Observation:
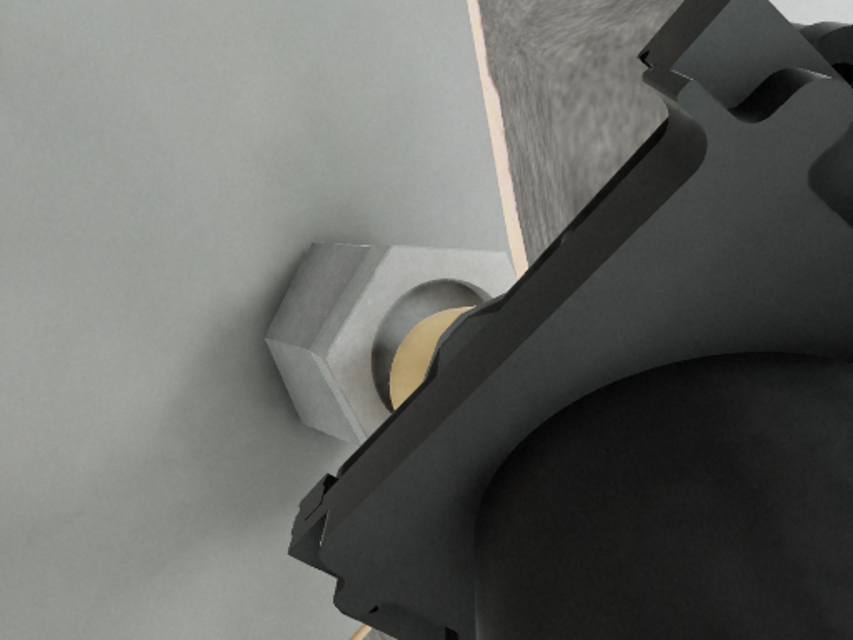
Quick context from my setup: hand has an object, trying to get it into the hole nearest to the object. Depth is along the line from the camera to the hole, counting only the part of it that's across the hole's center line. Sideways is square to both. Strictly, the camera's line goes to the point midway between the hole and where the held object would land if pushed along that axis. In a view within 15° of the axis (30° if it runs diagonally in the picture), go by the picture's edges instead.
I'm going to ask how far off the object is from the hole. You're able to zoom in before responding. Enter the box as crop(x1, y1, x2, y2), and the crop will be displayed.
crop(310, 270, 610, 570)
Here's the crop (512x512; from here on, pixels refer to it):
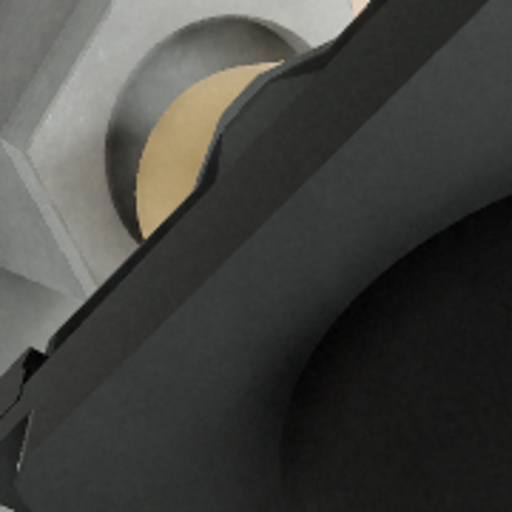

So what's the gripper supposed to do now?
Shift the object 6.8 mm up in the image and 4.3 mm toward the camera. Then push it straight in.

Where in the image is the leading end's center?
[247, 184]

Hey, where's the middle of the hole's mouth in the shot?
[232, 148]

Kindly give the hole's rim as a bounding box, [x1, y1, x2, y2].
[104, 14, 347, 279]

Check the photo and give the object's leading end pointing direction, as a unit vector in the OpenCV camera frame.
[-0.38, -0.10, 0.92]

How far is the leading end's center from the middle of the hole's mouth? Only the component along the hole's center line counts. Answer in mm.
5.8 mm

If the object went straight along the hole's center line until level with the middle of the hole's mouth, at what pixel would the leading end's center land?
[237, 180]

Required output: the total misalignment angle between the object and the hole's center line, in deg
1
